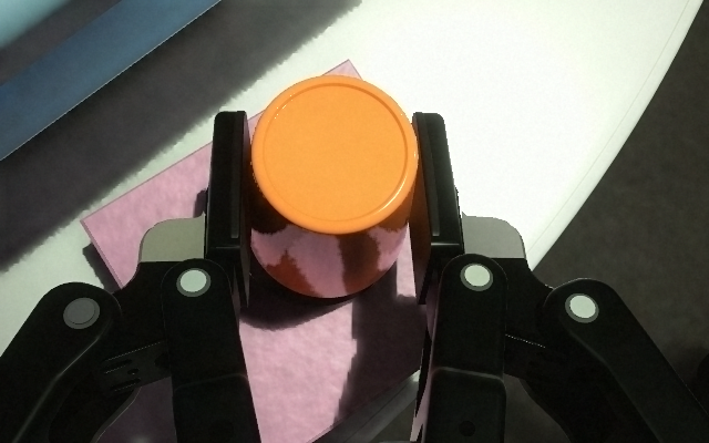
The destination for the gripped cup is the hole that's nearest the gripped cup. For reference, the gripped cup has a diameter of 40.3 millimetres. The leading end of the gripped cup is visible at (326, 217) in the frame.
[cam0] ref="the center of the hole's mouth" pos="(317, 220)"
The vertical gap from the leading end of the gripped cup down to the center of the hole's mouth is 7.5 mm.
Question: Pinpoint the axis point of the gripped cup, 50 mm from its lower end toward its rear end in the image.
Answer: (334, 156)

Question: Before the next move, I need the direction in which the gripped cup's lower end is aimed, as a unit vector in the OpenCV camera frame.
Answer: [-0.07, 0.22, 0.97]

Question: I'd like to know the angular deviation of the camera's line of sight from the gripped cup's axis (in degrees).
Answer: 13°

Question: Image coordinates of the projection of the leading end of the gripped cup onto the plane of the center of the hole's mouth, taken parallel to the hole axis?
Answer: (326, 222)

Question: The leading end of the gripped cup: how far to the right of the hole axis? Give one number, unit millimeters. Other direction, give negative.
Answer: 2.3

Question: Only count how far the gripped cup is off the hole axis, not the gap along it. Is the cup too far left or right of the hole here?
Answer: right

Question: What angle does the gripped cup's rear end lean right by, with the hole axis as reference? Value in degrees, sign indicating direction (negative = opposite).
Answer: 0

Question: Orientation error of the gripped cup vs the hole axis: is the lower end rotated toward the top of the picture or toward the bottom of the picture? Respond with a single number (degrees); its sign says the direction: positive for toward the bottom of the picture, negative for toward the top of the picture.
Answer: 4

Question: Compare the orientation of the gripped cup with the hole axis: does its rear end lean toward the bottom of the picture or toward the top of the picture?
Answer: up

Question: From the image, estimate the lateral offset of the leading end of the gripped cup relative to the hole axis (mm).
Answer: 2.3 mm
